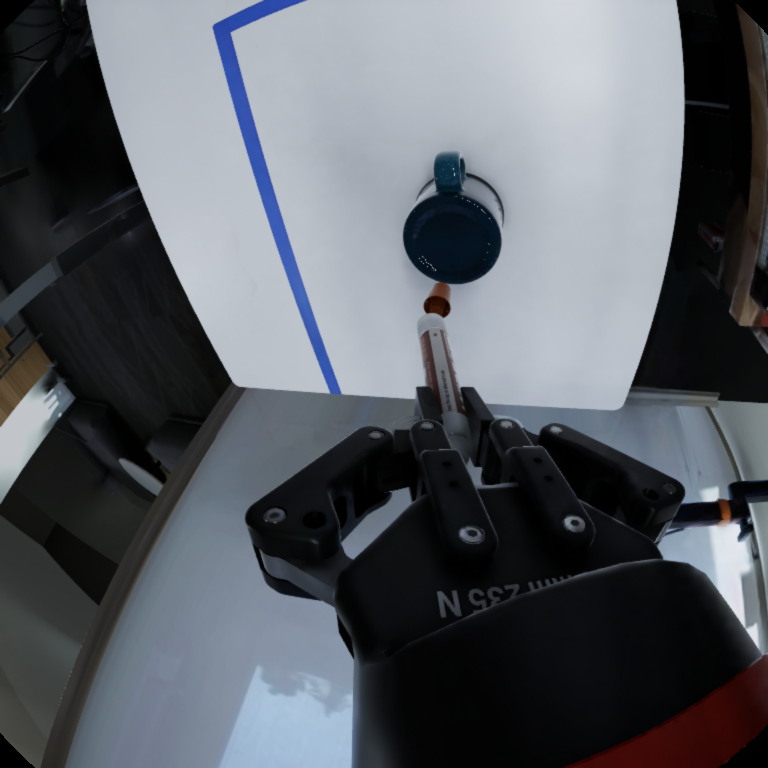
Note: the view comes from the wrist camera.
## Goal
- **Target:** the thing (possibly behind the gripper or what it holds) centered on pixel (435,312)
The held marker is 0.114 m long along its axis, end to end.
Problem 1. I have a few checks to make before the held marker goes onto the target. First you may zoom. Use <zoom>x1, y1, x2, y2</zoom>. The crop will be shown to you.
<zoom>380, 270, 480, 370</zoom>
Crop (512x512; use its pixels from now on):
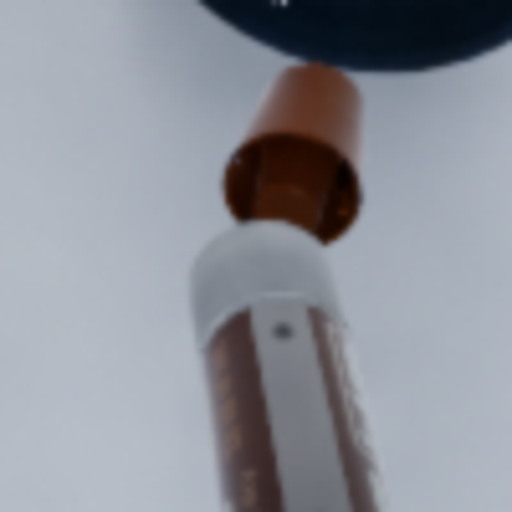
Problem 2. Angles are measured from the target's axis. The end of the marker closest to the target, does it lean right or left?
It leans left.
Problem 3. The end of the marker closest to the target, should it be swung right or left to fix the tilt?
It should be swung right.
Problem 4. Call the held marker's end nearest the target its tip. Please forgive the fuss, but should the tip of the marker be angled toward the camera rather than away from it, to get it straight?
Yes
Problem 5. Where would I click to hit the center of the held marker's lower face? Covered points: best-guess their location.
[261, 282]
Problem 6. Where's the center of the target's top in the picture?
[285, 215]
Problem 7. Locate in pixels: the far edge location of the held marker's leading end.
[246, 343]
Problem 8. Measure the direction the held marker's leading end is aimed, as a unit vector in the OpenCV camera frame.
[0.00, -0.67, 0.74]
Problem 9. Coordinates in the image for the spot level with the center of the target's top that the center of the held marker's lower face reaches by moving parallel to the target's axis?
[286, 195]
